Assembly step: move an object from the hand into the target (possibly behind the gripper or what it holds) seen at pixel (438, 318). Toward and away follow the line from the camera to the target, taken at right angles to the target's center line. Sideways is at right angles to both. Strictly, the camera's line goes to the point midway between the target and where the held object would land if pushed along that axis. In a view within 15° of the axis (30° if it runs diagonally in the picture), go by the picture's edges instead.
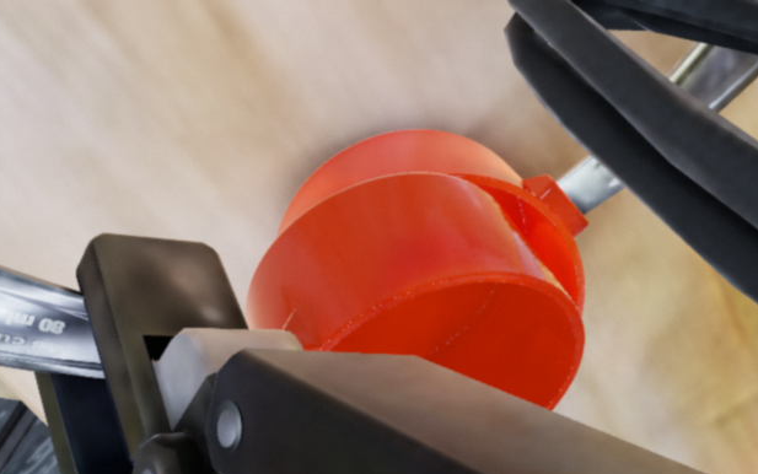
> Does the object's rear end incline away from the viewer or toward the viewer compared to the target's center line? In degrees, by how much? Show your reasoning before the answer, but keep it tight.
If it were straight, the object would be seen about 31° from end-on
It's seen about 48° from end-on
Its rear end leans 48 - 31 = 17° away from the viewer, so its leading end points toward the viewer
Final answer: 17° away
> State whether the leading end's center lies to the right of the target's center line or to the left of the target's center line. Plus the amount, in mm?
8.1 mm left
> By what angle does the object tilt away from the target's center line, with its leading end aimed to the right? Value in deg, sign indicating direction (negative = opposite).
-1
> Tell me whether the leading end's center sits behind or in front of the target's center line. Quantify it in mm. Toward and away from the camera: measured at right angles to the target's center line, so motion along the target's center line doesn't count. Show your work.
Leading end at (380, 281), target at (438, 318)
Gap along the axis ≈ 10.4 mm
Pushed straight in, it lands at (371, 259)
Its miss has a component of 82.7 px toward the viewer
Scale that way ≈ 3.71 px/mm
Offset = 82.7 / 3.71 = 22.3 mm
Final answer: 22.3 mm in front
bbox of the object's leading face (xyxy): [245, 168, 508, 375]
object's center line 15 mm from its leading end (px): (404, 331)
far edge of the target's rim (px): (486, 421)
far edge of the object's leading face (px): (418, 355)
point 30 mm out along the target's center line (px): (476, 392)
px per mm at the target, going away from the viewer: 3.5
